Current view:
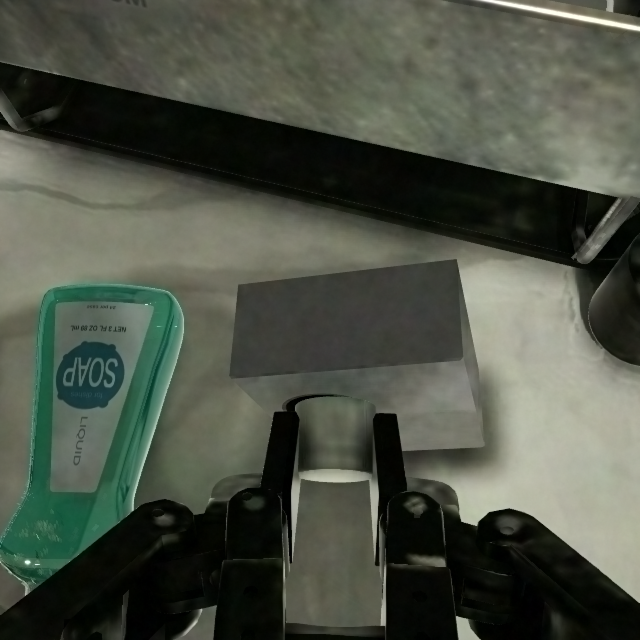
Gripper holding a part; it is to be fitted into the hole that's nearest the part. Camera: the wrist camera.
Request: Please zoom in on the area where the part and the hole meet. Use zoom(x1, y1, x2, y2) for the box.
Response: zoom(200, 290, 420, 510)
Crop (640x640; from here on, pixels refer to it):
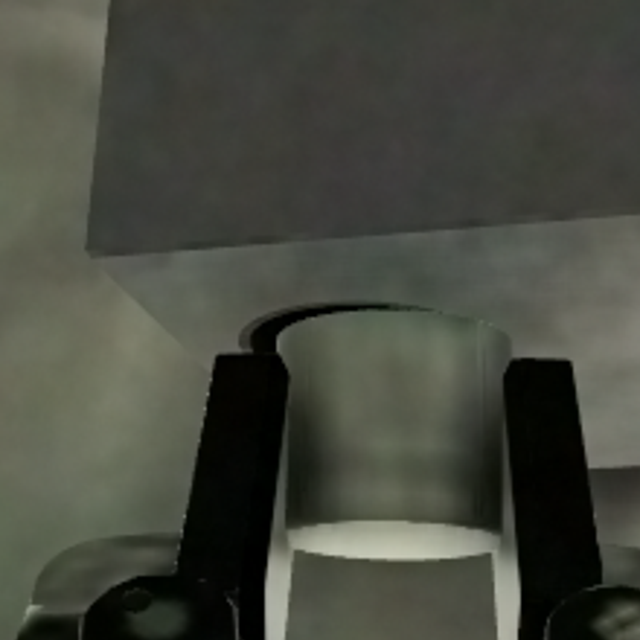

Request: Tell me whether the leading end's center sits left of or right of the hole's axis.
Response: Right

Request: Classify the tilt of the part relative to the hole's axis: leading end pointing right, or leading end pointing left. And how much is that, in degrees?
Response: Left, 1°

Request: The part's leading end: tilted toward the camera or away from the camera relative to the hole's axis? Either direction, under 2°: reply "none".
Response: Toward

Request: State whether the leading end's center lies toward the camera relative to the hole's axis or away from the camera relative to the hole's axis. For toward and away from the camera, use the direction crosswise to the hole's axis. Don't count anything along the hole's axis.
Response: Toward

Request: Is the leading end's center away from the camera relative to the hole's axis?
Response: No

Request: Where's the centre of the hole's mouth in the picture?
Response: [364, 346]

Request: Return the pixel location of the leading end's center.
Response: [394, 341]

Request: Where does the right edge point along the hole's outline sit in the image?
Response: [480, 349]

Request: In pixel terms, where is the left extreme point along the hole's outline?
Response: [249, 342]

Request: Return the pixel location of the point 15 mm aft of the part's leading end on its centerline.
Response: [392, 497]

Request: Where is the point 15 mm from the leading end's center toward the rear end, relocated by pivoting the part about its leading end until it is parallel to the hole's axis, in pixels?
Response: [391, 494]

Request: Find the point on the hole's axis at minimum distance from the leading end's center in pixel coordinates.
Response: [363, 394]

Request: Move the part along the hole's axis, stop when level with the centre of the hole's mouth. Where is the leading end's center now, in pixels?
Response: [395, 290]
